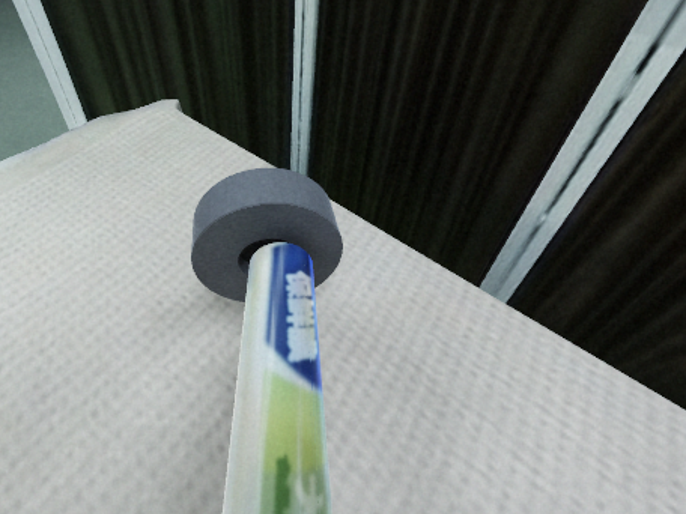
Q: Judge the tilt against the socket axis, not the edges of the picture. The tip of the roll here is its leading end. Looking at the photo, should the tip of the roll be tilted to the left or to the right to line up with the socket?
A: To the left.
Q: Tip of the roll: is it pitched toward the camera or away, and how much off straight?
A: Away, 8°
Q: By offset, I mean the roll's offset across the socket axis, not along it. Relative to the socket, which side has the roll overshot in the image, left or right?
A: Right
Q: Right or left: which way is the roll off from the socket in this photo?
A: It's off to the right.
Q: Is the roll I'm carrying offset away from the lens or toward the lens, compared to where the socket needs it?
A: It's offset toward the lens.
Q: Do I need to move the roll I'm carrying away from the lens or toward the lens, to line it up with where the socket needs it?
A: I need to move it away from the lens.
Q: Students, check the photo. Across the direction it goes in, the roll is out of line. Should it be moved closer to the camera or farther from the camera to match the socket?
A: Farther
